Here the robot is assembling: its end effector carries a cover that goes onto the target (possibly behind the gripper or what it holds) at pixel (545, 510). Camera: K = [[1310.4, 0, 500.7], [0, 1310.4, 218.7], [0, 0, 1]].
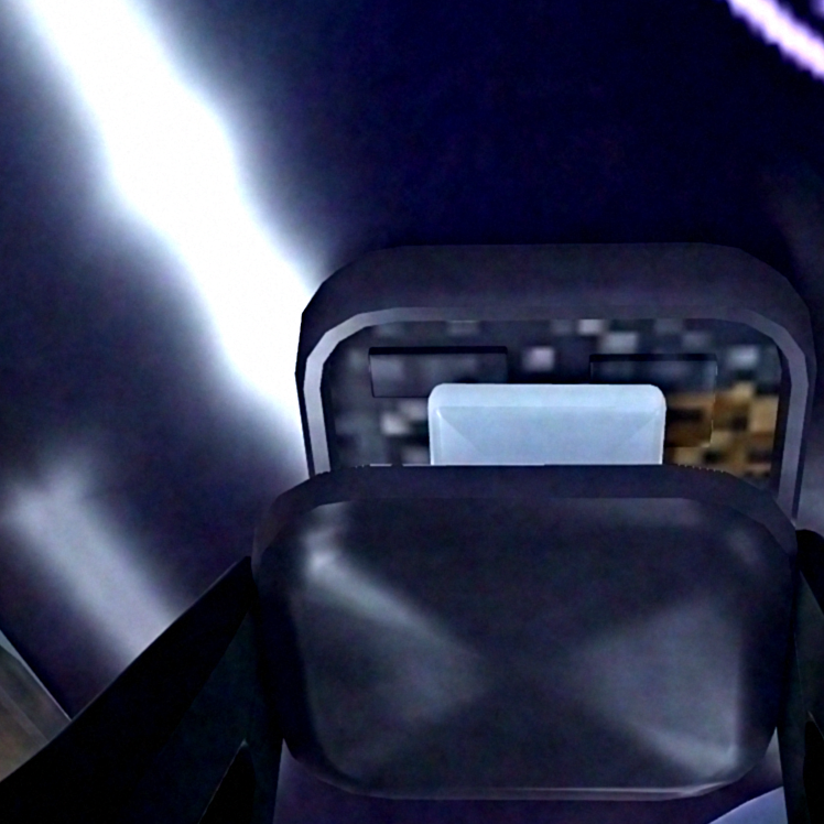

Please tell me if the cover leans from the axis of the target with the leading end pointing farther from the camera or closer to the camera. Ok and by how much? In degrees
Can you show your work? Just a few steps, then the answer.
If it were straight, the cover would be seen about 50° from end-on
It's seen about 47° from end-on
Its back end leans 50 - 47 = 3° closer to the camera, so its leading end points farther from the camera
Answer: 3 degrees farther
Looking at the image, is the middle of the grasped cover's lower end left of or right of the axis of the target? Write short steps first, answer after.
Leading end at (525, 629), target at (545, 510)
Gap along the axis ≈ 10.8 mm
Pushed straight on, it lands at (525, 531)
Its miss has a component of 20.4 px left
Scale that way ≈ 11.34 px/mm
Offset = 20.4 / 11.34 = 1.8 mm
Answer: left
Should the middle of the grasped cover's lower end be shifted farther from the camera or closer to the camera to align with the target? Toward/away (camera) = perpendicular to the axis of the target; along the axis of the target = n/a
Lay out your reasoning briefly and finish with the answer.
Leading end at (525, 629), target at (545, 510)
Gap along the axis ≈ 10.8 mm
Pushed straight on, it lands at (525, 531)
Its miss has a component of 20.5 px farther from the camera
Scale that way ≈ 8.13 px/mm
Offset = 20.5 / 8.13 = 2.5 mm
Answer: closer
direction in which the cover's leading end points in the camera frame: [0.02, -0.50, 0.87]
